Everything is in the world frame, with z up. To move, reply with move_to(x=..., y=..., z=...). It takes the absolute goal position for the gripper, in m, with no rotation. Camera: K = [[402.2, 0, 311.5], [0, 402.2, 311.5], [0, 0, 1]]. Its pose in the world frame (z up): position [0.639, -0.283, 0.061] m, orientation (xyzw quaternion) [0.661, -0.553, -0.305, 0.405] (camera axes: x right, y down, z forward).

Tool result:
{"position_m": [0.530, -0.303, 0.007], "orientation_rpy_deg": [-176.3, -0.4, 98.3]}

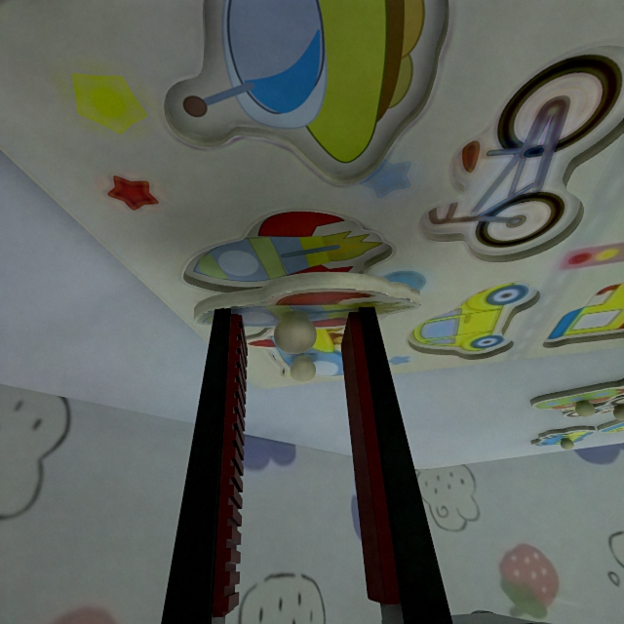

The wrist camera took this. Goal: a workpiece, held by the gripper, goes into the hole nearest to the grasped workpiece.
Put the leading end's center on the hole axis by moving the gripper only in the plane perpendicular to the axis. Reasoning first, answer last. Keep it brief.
Now at [0.530, -0.303, 0.007]
Move by [-0.005, 0.005, 0.000]
x: 0.530 - 0.005 = 0.525
y: -0.303 + 0.005 = -0.298
z: 0.007 + 0.000 = 0.007
Answer: move_to(x=0.525, y=-0.298, z=0.007)
